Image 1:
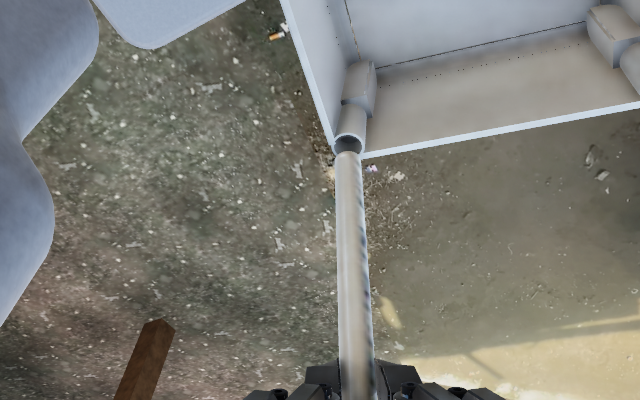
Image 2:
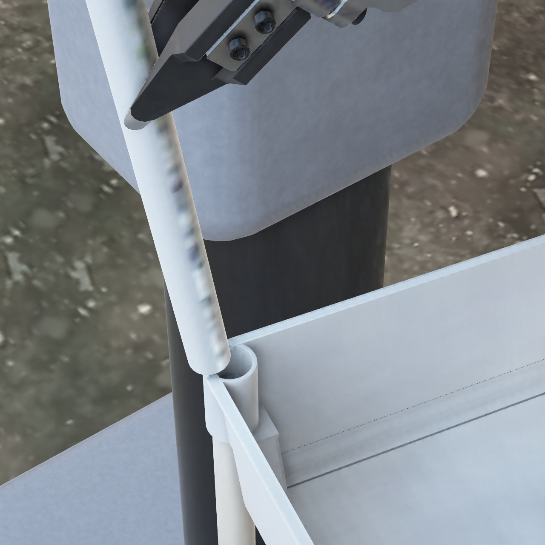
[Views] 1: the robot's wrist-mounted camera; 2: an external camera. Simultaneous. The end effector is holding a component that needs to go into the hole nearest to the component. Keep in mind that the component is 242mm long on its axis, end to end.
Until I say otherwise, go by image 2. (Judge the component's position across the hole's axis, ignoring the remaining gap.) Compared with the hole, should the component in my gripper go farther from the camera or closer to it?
It should go farther from the camera.

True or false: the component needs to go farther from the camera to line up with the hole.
True

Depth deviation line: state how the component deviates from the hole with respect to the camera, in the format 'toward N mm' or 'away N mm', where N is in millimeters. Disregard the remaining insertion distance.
toward 0.8 mm

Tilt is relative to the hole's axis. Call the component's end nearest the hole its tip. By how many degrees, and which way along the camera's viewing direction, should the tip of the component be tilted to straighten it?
6° toward the camera

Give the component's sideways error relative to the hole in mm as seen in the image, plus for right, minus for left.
-6.6 mm

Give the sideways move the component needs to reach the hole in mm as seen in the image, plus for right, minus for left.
+6.6 mm

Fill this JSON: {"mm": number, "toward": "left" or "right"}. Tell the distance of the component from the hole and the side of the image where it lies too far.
{"mm": 6.6, "toward": "left"}

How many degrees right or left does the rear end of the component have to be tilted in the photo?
7° right.

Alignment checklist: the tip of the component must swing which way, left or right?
left
